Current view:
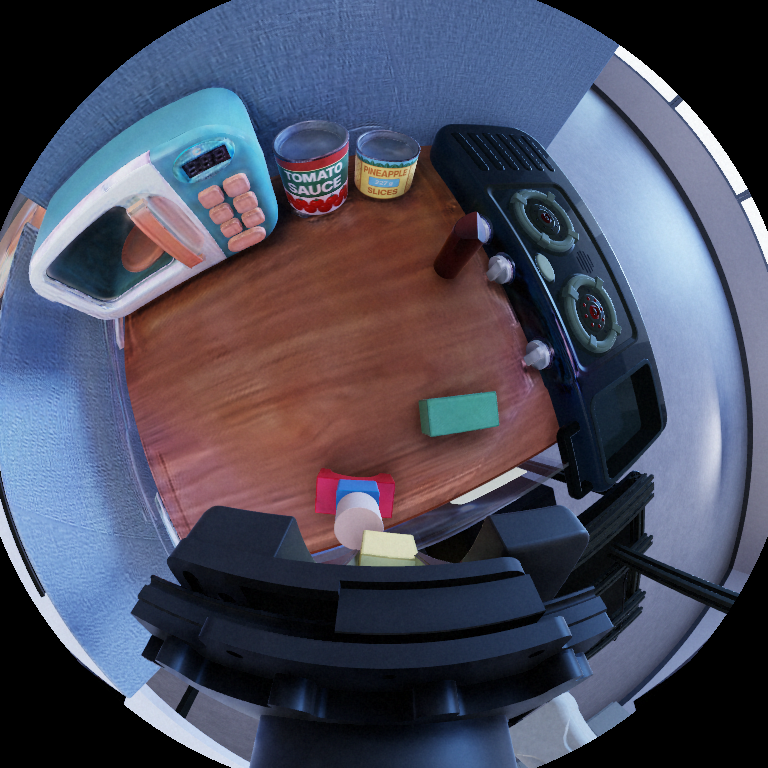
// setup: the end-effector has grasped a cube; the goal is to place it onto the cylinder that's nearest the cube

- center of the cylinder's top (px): (358, 529)
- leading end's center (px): (384, 554)
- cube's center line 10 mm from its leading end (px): (384, 563)
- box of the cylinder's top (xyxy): [333, 507, 383, 550]
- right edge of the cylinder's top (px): (383, 526)
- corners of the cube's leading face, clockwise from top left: (362, 528), (413, 534), (405, 577), (357, 572)
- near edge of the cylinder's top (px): (355, 507)
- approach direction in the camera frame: [-0.11, 0.08, 0.99]
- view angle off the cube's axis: 30°
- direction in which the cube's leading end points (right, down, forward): [0.00, 0.07, 1.00]
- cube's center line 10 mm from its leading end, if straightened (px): (386, 563)
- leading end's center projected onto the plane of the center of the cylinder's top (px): (383, 550)
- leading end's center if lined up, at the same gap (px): (359, 533)

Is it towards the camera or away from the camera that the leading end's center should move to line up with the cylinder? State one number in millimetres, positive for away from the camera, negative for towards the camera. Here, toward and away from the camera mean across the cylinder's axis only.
-16

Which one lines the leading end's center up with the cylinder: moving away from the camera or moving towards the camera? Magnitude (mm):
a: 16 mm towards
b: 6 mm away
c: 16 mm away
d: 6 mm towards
a

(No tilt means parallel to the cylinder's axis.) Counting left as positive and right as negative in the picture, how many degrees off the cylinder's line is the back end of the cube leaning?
6°

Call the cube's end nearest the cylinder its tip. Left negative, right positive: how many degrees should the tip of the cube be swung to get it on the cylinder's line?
-6°

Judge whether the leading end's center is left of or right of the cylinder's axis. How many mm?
right, 12 mm

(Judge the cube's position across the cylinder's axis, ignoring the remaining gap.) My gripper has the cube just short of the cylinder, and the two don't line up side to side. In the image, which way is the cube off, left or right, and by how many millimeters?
Right, 12 mm
